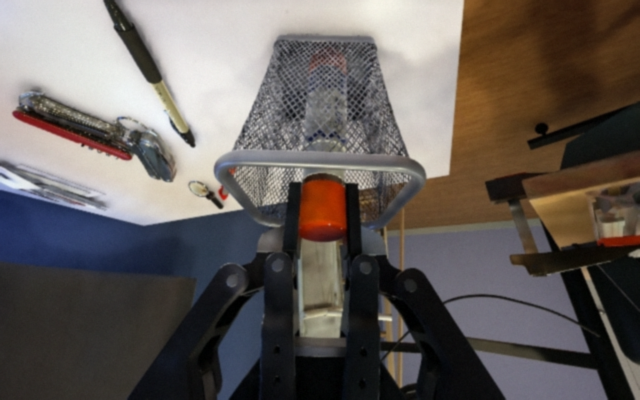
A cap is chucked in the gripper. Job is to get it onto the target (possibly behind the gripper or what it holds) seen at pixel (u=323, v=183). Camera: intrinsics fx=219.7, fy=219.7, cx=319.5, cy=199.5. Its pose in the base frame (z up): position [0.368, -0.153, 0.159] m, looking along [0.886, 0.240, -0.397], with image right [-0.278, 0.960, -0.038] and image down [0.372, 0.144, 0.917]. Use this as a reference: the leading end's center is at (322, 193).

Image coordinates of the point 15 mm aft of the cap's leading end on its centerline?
(322, 217)

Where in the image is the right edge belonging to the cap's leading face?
(346, 193)

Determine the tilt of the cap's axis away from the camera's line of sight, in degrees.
59°

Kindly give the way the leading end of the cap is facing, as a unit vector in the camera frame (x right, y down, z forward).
[0.03, -0.87, 0.50]

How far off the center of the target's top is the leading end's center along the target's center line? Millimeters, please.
4.0 mm

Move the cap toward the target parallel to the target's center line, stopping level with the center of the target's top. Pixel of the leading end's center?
(323, 186)

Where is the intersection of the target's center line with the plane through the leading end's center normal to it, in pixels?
(323, 190)

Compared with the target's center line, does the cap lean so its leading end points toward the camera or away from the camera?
away

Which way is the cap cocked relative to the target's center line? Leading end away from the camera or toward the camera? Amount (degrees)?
away, 6°

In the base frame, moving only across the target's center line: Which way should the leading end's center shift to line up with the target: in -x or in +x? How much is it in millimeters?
-x, 4.0 mm

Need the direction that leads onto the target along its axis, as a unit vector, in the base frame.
[0.00, 0.00, -1.00]

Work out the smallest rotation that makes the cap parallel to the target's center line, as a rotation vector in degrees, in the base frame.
[-1, 6, 0]

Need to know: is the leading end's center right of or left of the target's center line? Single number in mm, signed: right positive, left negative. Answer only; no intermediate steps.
-0.1

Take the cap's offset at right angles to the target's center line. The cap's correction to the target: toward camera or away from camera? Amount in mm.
Toward camera, 4.2 mm.

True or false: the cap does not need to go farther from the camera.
True
